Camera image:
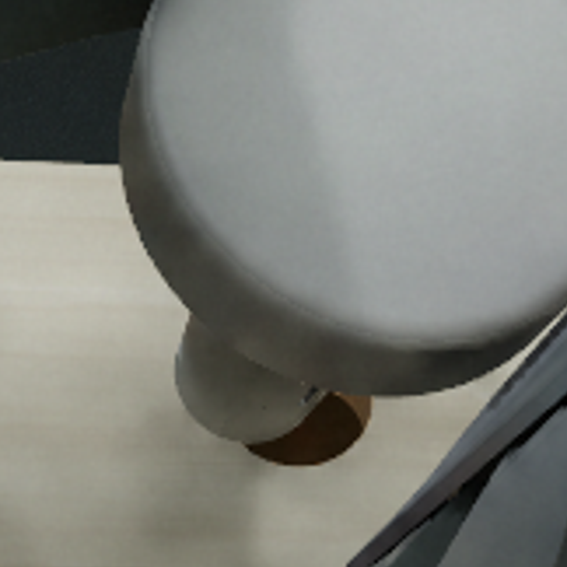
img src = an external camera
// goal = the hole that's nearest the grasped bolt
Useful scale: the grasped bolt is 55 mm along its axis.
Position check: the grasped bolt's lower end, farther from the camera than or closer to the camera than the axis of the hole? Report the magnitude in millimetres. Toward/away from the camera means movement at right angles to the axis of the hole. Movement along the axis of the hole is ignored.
Closer, 2.5 mm
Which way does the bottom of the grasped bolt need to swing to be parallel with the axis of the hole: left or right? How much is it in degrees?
Right, 12.0 degrees
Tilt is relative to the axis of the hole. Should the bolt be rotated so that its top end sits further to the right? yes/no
no
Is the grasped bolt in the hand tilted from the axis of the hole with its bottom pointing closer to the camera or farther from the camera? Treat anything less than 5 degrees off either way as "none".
Farther
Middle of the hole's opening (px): (298, 399)
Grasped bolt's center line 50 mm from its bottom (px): (385, 137)
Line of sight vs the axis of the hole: 25.9 degrees
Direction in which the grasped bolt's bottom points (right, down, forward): [-0.34, 0.30, 0.89]
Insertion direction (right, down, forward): [-0.13, 0.43, 0.89]
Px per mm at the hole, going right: 9.2
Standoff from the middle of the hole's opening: 10.6 mm
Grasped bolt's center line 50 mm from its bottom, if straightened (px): (229, 41)
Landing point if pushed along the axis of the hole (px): (248, 420)
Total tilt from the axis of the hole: 14.2 degrees
